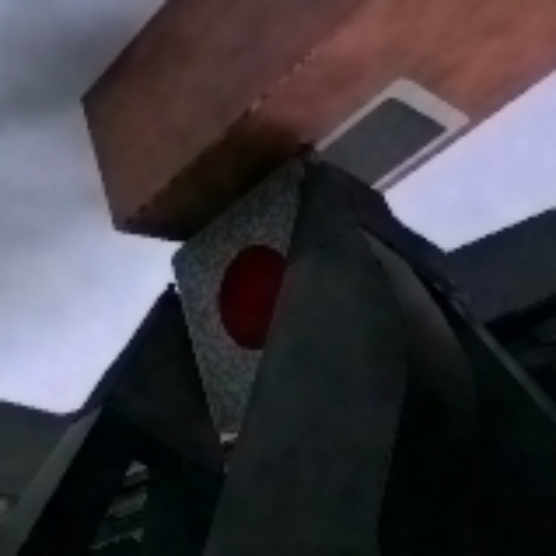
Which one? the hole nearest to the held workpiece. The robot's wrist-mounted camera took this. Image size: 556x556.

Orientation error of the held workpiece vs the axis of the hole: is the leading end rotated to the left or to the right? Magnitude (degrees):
0 degrees
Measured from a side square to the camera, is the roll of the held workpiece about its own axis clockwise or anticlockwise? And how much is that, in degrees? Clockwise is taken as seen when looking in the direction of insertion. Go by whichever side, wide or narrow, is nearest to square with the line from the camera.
33 degrees anticlockwise
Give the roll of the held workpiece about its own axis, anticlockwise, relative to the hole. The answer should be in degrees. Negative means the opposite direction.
0
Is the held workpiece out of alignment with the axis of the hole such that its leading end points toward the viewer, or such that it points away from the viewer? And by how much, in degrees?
2 degrees toward
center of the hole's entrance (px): (344, 172)
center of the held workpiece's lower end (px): (260, 214)
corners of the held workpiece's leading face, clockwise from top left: (166, 255), (295, 151), (357, 172), (233, 263)
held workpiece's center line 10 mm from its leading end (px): (277, 257)
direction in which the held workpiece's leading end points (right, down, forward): [-0.33, -0.84, 0.42]
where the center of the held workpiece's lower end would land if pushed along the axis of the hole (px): (257, 205)
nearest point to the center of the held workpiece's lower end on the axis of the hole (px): (349, 180)
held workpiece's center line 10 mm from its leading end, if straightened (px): (277, 257)
